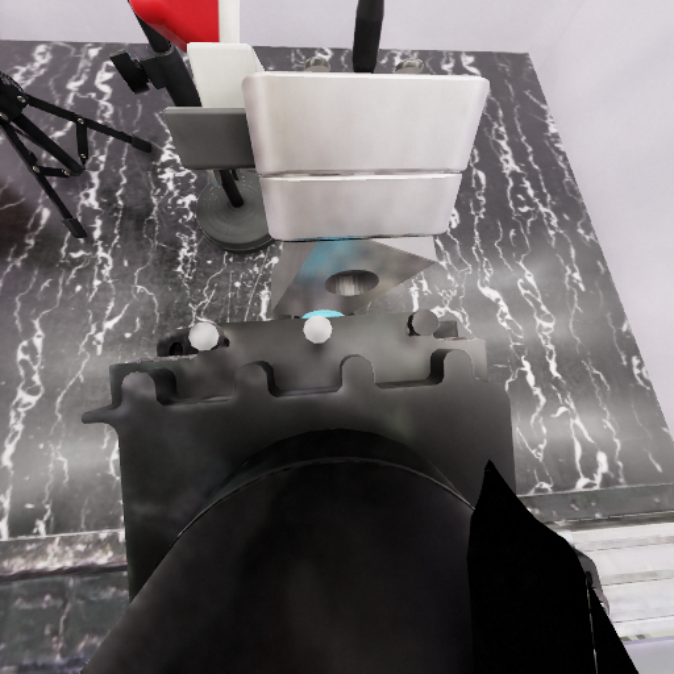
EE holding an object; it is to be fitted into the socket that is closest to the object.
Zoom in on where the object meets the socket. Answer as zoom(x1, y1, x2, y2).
zoom(240, 180, 440, 380)
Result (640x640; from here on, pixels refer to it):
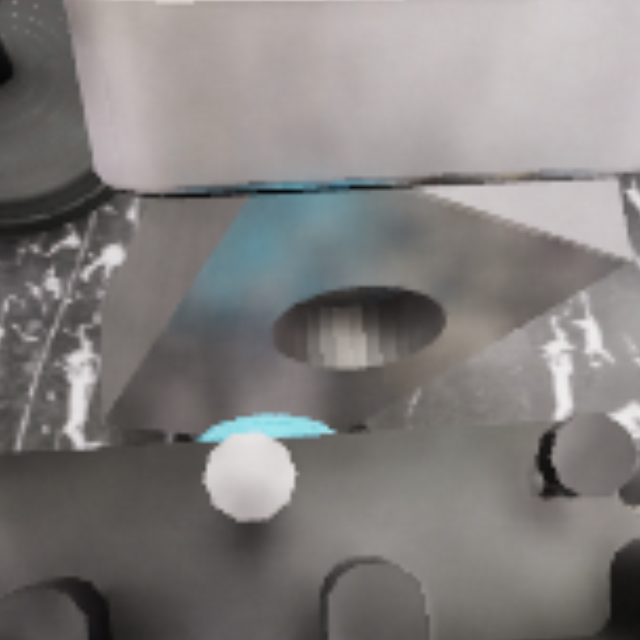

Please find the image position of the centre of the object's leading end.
(267, 442)

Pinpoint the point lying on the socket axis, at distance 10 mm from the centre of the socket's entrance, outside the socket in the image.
(360, 369)

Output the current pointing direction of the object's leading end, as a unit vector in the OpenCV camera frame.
[-0.07, -0.94, 0.35]

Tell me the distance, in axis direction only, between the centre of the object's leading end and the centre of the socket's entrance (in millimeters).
27 mm

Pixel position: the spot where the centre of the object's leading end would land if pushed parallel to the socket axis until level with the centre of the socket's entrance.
(262, 341)

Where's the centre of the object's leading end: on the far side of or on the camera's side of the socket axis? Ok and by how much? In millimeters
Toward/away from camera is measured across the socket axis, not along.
Hard to tell from this view: somewhere between 5 mm to the camera's side and 5 mm to the far side. I'd look again from closer, or from another side.

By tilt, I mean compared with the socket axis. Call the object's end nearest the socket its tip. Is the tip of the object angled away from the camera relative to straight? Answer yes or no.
yes
